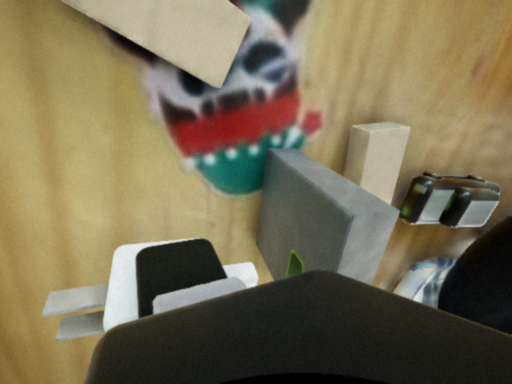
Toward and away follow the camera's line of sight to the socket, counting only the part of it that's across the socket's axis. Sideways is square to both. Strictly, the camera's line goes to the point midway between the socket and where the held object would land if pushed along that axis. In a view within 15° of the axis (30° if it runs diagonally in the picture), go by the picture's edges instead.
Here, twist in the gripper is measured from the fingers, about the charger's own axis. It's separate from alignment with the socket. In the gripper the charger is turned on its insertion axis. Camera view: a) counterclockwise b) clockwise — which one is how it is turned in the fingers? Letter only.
b
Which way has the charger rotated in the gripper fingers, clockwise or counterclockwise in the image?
Clockwise
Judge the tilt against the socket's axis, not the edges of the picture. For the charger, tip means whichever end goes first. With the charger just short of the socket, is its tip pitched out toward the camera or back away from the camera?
Back away from the camera
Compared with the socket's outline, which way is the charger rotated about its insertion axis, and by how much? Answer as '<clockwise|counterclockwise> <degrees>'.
clockwise 10
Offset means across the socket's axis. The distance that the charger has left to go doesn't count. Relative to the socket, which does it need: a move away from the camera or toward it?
away
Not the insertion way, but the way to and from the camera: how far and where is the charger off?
2.2 mm too close to the camera
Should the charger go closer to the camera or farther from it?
Farther
